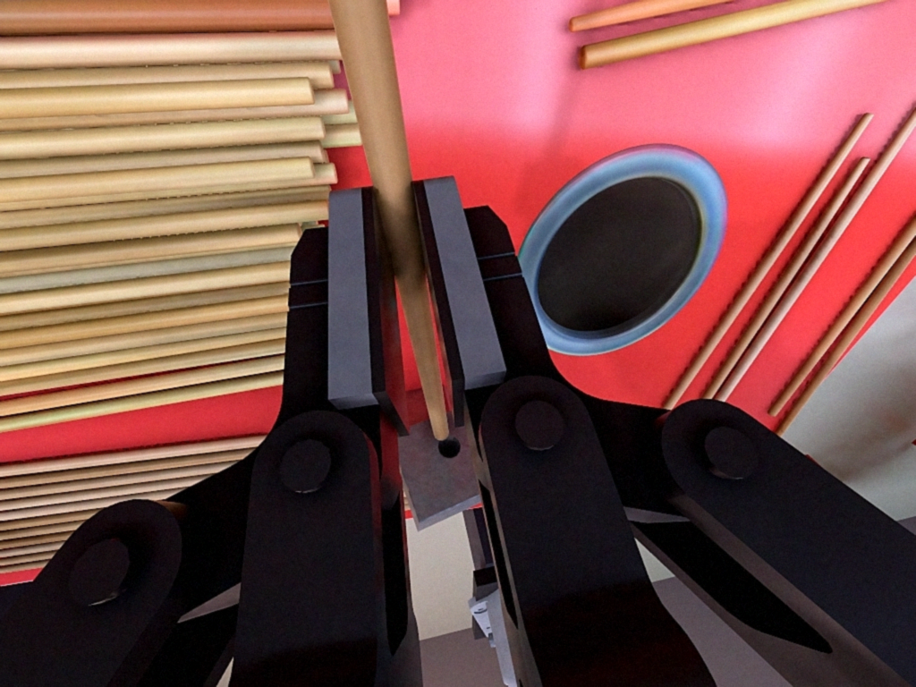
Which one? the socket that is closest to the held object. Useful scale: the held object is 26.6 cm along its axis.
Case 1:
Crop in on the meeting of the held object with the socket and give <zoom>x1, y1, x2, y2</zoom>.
<zoom>400, 380, 500, 480</zoom>
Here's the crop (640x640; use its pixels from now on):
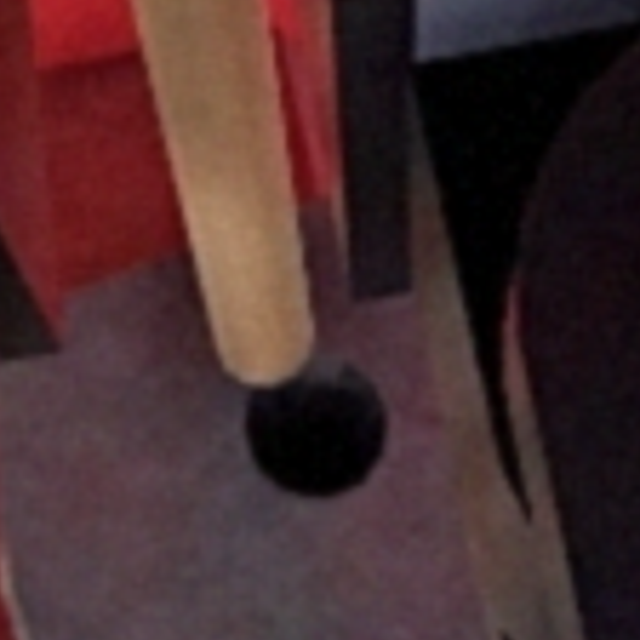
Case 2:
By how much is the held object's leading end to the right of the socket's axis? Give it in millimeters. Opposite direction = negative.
-4.9
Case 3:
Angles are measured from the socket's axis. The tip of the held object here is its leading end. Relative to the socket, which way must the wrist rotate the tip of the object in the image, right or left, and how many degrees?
Left, 8 degrees
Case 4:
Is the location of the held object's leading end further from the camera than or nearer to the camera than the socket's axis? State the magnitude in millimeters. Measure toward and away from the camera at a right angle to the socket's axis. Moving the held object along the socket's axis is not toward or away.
further, 4.2 mm
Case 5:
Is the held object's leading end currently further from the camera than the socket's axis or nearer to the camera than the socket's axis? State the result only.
further
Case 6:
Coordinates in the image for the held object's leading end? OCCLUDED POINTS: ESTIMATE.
(264, 340)
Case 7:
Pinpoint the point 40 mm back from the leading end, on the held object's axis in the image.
(218, 103)
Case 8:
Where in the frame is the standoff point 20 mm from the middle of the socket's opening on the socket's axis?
(344, 332)
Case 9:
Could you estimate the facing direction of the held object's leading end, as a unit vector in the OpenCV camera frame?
[0.03, 0.53, 0.85]
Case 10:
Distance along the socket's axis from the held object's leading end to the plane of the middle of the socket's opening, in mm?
2.1 mm
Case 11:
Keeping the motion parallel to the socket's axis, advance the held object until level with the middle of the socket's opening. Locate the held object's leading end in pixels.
(262, 349)
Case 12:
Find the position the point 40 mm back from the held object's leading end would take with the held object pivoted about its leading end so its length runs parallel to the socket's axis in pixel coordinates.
(314, 110)
